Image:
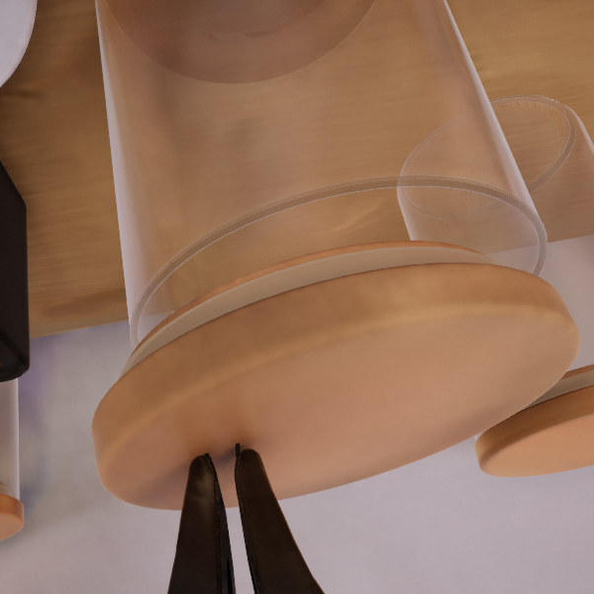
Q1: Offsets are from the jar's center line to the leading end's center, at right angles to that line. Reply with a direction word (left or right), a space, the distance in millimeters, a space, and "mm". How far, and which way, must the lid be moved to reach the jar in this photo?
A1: right 6.9 mm
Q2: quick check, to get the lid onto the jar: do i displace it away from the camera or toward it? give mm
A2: away from the camera, 4.9 mm
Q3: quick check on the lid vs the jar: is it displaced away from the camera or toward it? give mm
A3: toward the camera, 4.9 mm
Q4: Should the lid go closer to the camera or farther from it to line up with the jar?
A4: Farther
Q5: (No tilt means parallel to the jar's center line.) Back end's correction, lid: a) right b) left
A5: b
